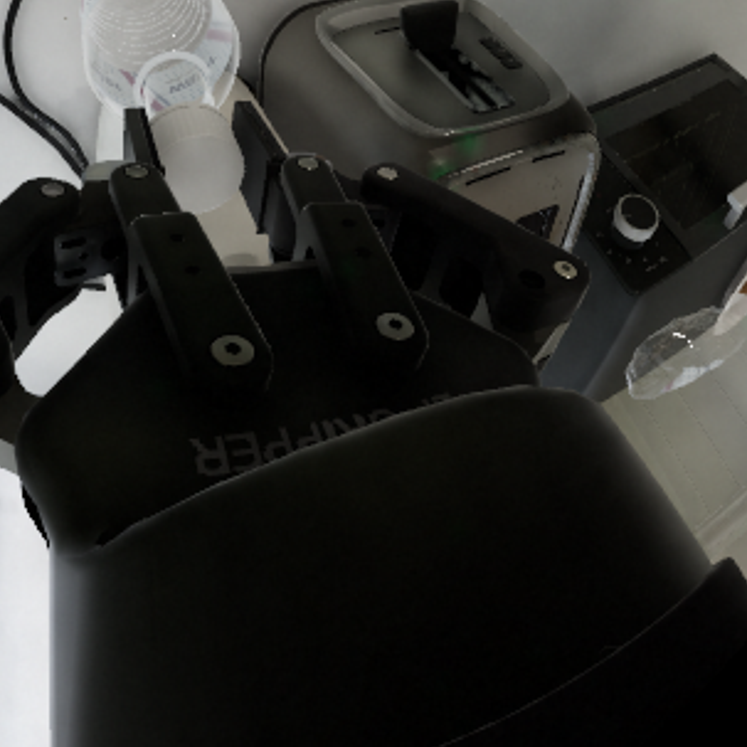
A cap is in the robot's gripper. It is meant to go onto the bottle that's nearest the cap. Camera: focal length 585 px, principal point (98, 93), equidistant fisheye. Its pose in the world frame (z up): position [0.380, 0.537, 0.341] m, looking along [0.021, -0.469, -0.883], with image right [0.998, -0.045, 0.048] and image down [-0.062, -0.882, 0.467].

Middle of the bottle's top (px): (182, 112)
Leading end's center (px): (186, 142)
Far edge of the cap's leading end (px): (197, 176)
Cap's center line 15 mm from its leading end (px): (196, 170)
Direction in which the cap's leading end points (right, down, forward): [-0.05, -0.46, 0.89]
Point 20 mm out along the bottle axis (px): (193, 146)
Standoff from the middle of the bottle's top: 19.2 mm
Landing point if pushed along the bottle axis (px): (176, 110)
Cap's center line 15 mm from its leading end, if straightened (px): (195, 171)

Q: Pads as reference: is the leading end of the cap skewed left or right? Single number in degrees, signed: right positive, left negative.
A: -0.4

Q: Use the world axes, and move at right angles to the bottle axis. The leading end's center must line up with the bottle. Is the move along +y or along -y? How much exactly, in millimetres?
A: -y, 1.1 mm

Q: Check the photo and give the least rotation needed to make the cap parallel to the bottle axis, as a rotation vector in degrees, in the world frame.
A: [1, 0, 0]

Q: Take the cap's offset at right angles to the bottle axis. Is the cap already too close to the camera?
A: Yes

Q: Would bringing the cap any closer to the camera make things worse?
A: Yes

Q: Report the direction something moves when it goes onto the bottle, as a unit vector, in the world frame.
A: [0.00, 0.00, -1.00]

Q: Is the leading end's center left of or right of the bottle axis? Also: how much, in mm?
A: Left, 1.6 mm

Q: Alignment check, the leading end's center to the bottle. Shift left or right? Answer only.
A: Right

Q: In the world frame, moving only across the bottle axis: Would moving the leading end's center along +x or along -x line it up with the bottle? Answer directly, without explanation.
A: +x
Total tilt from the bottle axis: 0.5°
